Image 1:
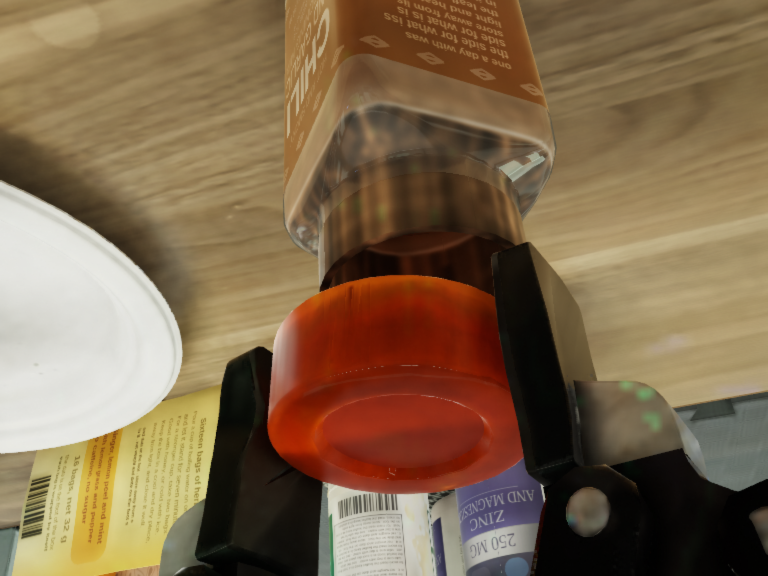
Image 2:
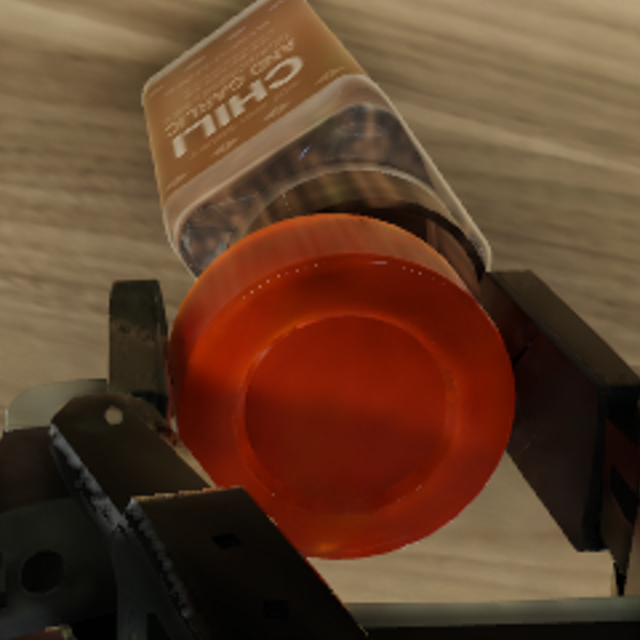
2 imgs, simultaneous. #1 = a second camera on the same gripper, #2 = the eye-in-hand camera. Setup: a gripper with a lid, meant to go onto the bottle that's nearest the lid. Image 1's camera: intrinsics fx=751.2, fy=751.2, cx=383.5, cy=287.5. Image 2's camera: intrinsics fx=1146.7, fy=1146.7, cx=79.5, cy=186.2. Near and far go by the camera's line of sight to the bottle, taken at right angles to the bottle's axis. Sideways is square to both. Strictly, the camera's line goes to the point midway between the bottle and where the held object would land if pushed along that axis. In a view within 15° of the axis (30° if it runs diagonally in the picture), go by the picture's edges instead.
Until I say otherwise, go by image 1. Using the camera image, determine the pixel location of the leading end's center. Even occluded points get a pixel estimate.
[401, 356]

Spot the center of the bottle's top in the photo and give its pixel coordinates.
[426, 294]

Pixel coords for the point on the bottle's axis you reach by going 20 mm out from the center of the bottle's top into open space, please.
[439, 398]

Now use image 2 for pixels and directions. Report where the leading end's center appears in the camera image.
[323, 362]

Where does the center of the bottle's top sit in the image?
[364, 314]

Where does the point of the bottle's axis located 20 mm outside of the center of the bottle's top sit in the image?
[400, 386]

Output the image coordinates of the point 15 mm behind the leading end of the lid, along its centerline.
[344, 411]

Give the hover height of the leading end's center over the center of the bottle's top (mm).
8.3 mm

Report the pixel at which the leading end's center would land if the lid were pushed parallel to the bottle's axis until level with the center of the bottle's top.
[311, 334]

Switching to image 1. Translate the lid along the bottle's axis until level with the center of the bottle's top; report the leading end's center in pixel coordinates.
[398, 316]

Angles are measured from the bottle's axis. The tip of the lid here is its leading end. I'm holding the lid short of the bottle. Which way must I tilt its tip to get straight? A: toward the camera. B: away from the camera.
A

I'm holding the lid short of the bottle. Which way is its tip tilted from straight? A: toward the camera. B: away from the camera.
B

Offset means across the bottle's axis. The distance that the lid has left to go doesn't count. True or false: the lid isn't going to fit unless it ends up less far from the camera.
True

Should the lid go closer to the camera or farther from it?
Closer

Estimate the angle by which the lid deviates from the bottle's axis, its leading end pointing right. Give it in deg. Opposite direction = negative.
4

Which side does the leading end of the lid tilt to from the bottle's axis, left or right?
Right

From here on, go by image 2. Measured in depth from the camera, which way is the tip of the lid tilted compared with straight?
Away from the camera

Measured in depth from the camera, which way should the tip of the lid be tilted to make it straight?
Toward the camera
